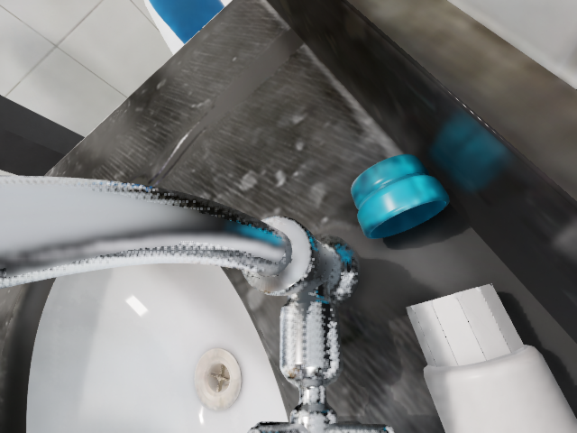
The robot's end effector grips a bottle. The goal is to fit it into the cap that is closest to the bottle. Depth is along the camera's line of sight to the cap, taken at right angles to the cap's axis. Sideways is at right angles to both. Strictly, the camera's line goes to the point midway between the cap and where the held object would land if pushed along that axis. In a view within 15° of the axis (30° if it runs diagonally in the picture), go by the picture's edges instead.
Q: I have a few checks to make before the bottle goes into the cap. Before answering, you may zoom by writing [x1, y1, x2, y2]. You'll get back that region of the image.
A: [237, 93, 577, 433]
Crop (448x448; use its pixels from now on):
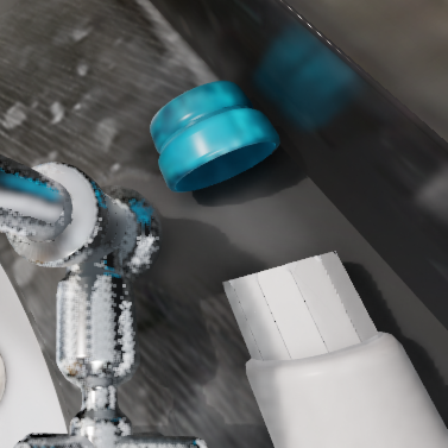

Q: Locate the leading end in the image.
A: (276, 266)

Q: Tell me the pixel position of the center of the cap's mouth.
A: (223, 168)

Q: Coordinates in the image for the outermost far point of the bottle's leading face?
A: (276, 267)

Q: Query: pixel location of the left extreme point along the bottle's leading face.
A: (222, 282)

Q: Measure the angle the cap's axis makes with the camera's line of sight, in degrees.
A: 77°

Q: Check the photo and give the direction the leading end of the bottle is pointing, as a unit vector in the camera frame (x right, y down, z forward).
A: [-0.25, -0.89, 0.38]

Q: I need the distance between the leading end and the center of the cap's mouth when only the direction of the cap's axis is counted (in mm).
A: 34.7 mm

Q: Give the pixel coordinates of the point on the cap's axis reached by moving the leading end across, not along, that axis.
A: (275, 267)

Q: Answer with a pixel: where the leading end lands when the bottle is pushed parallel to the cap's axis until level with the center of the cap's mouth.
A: (224, 168)

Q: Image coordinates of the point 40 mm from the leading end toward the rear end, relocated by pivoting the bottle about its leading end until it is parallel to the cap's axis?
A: (352, 412)
